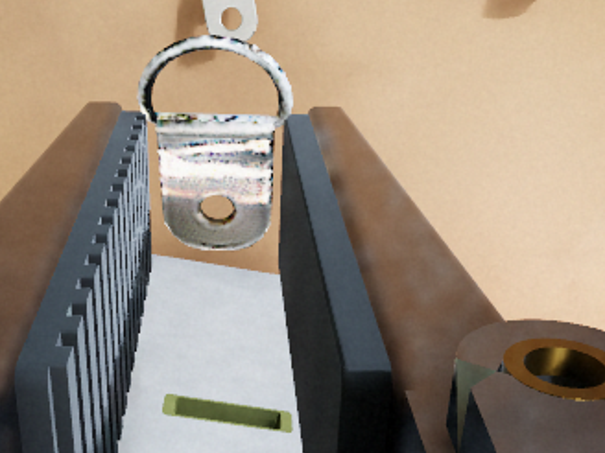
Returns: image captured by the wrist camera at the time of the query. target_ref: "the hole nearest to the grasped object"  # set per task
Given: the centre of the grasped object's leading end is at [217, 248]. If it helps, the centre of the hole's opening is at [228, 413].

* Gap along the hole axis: 26.9 mm
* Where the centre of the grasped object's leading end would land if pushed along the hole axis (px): [191, 406]
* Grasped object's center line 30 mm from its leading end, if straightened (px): [256, 24]
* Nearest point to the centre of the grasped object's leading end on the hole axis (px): [259, 256]
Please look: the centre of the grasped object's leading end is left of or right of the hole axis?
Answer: Left
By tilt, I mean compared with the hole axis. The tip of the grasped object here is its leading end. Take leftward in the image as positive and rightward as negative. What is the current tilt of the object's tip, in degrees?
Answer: -8°
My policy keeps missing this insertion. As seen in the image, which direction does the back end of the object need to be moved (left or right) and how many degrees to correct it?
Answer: Right, 8 degrees
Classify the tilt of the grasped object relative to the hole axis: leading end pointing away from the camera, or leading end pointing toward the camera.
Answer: Away
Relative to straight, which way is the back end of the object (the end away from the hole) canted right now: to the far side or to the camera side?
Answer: Camera side
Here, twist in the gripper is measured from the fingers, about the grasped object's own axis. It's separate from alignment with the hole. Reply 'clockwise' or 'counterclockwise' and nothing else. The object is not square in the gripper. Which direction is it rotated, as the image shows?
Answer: clockwise
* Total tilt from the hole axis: 16 deg
